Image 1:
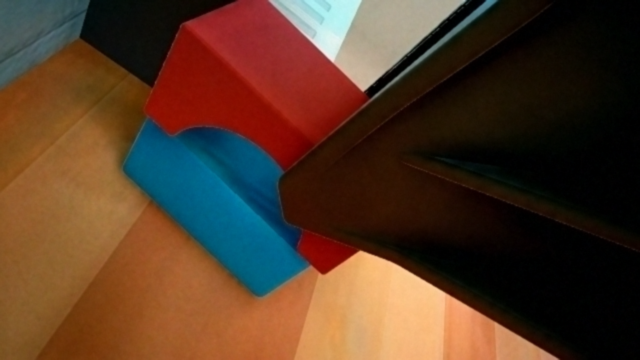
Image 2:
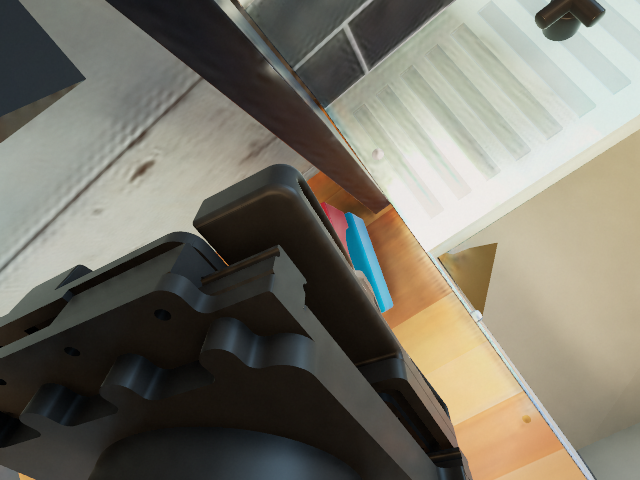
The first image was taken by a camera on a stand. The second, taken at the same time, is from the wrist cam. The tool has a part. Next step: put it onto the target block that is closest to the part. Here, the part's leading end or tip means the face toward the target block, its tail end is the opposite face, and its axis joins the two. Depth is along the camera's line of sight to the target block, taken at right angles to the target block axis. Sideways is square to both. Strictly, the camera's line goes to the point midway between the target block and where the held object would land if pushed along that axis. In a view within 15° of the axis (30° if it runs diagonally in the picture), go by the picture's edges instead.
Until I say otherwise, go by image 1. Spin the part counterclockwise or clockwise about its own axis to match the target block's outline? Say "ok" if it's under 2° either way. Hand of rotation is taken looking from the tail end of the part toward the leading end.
ok
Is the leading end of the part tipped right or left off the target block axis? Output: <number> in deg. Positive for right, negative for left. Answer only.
1
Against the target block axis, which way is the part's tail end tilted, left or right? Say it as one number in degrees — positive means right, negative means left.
-1
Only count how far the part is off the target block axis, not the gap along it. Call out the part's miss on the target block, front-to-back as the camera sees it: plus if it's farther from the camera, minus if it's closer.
-3 mm
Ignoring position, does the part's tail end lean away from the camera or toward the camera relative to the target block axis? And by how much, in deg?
1° toward
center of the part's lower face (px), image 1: (264,165)
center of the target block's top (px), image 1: (262,161)
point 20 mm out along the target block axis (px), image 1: (301,118)
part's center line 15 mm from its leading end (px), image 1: (292,133)
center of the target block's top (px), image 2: (342,269)
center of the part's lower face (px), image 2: (336,273)
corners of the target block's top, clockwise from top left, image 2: (303,230), (350,211), (385,311), (333,327)
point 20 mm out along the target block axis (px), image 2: (329,268)
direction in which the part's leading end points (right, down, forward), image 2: [0.38, 0.10, 0.92]
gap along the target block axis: 2 mm
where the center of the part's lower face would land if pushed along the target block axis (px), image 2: (338,273)
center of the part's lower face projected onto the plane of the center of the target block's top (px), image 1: (260,169)
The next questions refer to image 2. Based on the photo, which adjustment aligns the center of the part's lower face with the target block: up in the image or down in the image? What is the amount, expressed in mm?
2 mm up
